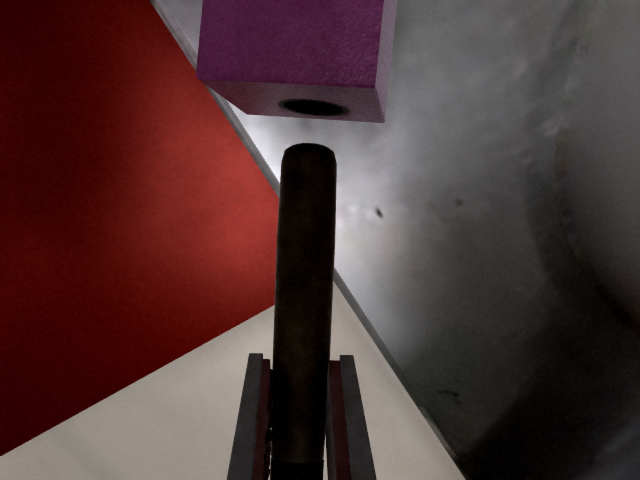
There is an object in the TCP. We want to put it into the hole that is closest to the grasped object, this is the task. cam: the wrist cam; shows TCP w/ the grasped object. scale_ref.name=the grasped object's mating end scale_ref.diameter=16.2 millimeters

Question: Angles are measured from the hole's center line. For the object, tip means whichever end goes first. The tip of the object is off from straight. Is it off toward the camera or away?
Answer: away

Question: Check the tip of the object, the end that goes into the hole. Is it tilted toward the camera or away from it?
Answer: Away from it

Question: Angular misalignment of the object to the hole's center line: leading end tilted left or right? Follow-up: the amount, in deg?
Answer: left, 3°

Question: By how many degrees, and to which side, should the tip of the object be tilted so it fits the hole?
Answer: 3° to the right

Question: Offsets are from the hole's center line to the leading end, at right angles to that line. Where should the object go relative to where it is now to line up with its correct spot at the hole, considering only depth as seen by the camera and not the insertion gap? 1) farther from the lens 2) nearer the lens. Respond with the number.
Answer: 2
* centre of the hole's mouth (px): x=313, y=108
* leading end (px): x=309, y=150
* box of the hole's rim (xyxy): [283, 100, 344, 115]
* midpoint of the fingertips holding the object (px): x=300, y=385
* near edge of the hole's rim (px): x=314, y=101
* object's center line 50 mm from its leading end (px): x=302, y=325
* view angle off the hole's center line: 78°
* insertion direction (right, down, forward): [0.10, -0.99, -0.02]
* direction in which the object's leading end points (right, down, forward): [0.03, -0.98, 0.17]
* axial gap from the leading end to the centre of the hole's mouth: 0.0114 m
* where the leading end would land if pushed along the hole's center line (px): x=313, y=110
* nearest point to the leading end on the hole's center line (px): x=309, y=148
